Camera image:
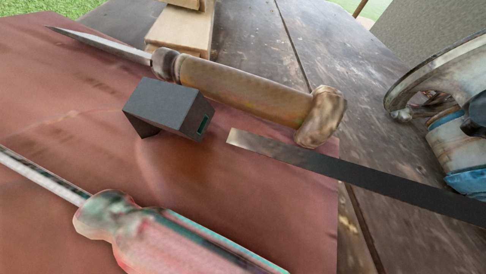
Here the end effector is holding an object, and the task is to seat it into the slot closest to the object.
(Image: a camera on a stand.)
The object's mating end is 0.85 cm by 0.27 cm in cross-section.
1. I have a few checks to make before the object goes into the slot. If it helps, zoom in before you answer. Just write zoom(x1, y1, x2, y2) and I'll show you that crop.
zoom(190, 80, 290, 180)
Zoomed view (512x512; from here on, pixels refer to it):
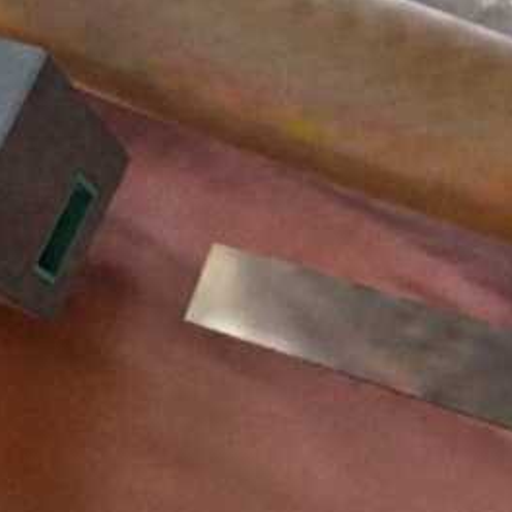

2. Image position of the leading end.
[199, 281]

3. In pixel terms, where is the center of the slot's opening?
[66, 229]

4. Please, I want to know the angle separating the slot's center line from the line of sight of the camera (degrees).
56.1 degrees

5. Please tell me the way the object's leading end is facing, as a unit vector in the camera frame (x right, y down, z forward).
[-0.92, -0.29, 0.28]

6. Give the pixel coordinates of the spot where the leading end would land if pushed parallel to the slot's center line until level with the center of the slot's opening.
[75, 240]

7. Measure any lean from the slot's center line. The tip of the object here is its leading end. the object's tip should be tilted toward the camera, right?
no

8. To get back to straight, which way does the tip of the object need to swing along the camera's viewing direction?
Away from the camera

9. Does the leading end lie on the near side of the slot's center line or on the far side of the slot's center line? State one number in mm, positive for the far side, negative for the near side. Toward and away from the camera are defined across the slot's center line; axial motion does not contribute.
2.3

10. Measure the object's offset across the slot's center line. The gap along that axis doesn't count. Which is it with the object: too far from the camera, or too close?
Too far from the camera, 2.3 mm.

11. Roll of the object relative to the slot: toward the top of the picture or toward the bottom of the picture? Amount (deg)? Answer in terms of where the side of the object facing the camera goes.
Down, 4.4 degrees

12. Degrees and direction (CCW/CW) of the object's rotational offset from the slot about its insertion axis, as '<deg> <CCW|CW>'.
4.4 CCW

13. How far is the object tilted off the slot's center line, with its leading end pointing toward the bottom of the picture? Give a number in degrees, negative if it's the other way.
0.6

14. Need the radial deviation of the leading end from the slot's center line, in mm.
2.4 mm
